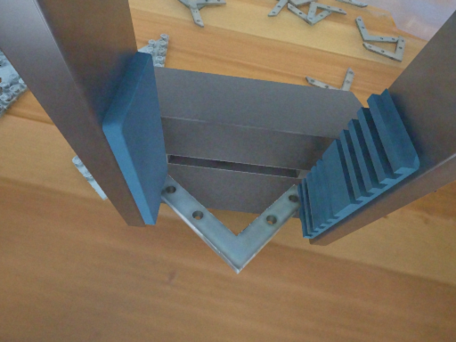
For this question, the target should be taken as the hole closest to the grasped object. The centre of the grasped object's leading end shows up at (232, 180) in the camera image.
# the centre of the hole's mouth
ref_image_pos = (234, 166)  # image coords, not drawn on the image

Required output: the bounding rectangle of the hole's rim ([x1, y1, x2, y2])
[167, 154, 301, 178]
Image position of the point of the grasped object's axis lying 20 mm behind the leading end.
(235, 225)
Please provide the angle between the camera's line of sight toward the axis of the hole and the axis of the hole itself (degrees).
41.2
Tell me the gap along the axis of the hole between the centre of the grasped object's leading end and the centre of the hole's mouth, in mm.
7.9
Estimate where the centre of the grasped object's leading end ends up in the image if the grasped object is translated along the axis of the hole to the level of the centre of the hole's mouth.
(233, 166)
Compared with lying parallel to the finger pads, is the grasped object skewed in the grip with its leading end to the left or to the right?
left
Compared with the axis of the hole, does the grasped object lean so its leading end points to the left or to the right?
left
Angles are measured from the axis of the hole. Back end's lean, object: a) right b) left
a
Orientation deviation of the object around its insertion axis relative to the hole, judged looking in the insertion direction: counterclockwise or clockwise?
clockwise
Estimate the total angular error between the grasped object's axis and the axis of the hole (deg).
4.7
